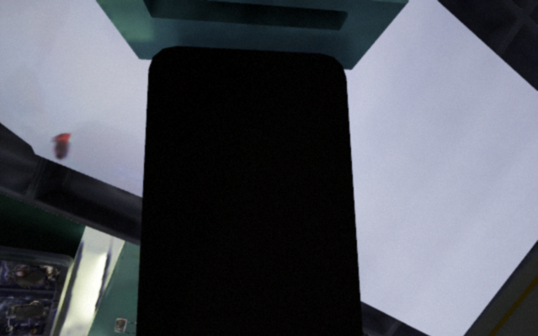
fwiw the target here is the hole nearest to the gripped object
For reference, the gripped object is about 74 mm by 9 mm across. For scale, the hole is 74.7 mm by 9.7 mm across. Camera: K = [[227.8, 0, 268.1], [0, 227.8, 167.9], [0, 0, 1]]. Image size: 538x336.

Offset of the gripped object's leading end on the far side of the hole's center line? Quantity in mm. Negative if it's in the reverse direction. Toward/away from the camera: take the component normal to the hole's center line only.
4.9
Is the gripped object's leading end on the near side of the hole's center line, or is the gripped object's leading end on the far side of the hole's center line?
far side
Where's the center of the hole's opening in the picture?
(250, 14)
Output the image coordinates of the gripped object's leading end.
(251, 54)
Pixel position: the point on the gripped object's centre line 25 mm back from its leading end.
(252, 116)
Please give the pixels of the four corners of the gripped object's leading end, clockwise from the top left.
(161, 42), (334, 52), (326, 64), (169, 57)
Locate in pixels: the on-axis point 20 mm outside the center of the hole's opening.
(250, 63)
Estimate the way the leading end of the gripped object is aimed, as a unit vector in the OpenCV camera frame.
[-0.02, -0.99, 0.12]
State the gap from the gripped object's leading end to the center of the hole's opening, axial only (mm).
13.1
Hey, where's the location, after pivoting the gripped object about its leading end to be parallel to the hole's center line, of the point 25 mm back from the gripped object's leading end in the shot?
(251, 116)
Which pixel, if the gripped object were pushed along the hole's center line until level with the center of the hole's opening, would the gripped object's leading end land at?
(251, 24)
